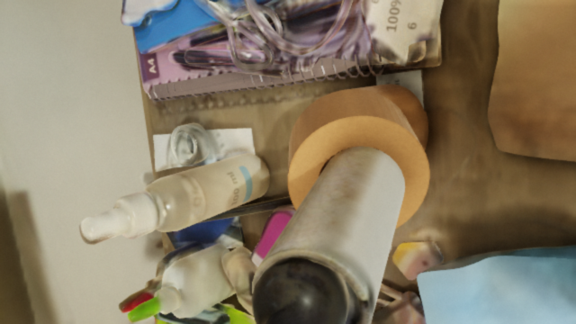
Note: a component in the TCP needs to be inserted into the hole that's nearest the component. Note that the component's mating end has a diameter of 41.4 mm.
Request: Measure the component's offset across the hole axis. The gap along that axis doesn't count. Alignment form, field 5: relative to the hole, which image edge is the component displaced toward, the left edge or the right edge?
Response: Right edge
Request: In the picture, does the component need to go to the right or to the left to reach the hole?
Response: It needs to go to the left.
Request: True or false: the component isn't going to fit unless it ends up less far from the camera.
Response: False
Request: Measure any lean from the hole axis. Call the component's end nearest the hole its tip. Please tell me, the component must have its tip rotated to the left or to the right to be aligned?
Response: To the left.
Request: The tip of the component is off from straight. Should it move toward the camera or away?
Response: toward
